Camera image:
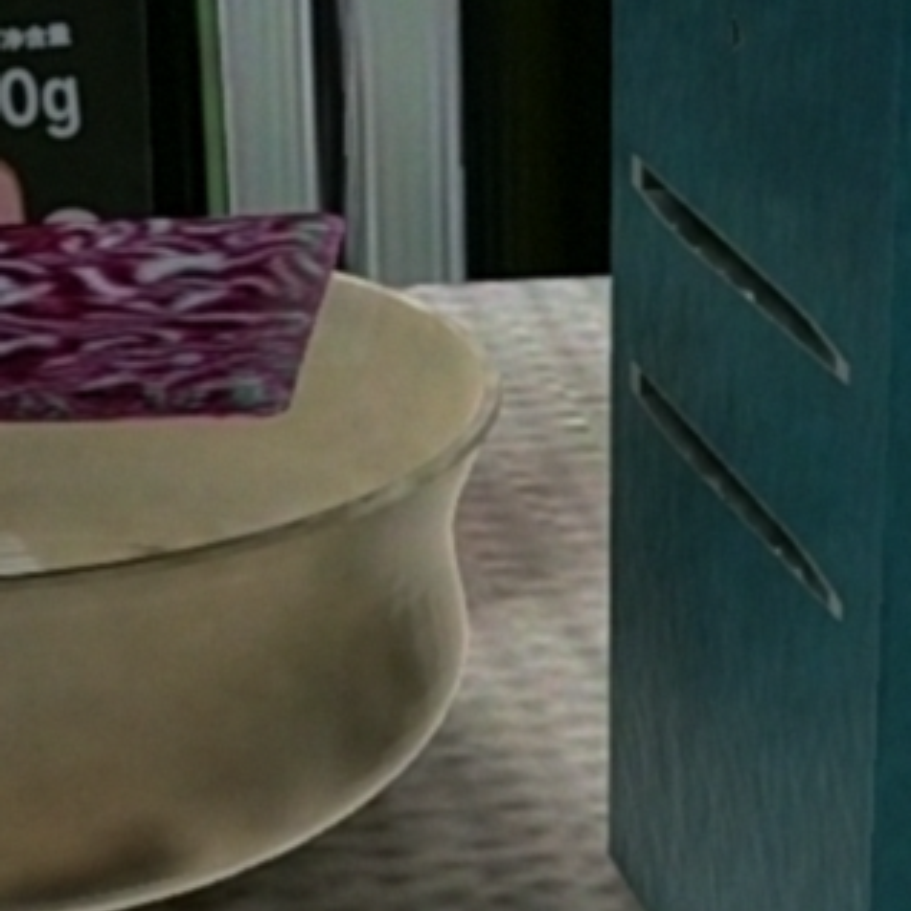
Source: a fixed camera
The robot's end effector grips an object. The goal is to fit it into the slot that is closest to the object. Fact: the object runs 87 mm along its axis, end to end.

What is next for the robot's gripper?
Swing the object's rear end 4° down in the image and 17° towards the camera, pivoting on its leading end. Shift the object 1.0 mm up in the image and 2.2 mm away from the camera. Then guide it straight in.
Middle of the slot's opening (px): (731, 266)
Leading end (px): (320, 308)
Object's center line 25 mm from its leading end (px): (39, 308)
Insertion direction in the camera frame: [0.93, -0.10, 0.34]
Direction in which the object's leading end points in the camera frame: [1.00, -0.01, 0.06]
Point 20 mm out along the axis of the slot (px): (526, 281)
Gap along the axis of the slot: 39.8 mm
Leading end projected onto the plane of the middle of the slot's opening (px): (739, 276)
